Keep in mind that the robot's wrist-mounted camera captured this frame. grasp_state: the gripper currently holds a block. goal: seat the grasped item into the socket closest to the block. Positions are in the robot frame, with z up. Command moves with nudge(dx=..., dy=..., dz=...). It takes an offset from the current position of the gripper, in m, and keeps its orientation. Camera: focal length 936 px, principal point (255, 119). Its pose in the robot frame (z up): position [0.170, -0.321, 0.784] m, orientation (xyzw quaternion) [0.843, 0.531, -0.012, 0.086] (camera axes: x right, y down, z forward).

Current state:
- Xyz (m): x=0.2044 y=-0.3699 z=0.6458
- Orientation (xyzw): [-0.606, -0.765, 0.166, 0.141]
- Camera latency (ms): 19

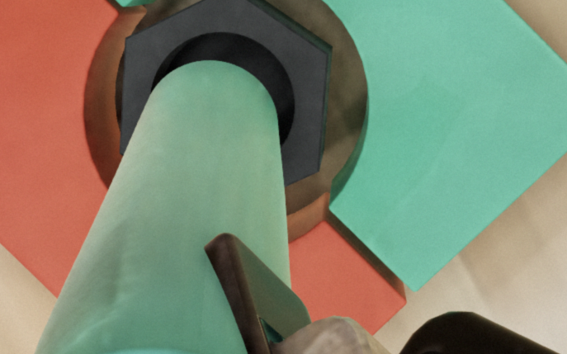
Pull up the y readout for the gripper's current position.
-0.3699
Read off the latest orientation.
[-0.606, -0.765, 0.166, 0.141]
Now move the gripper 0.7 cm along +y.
nudge(dx=0.0000, dy=0.0070, dz=0.0000)
